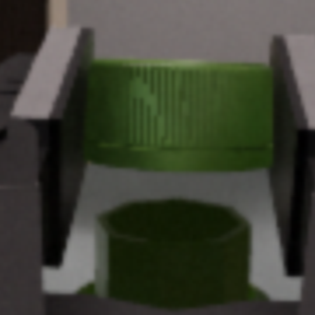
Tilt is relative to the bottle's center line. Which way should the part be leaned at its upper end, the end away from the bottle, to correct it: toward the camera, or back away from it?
Toward the camera

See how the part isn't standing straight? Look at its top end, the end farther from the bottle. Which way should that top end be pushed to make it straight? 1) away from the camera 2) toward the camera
2
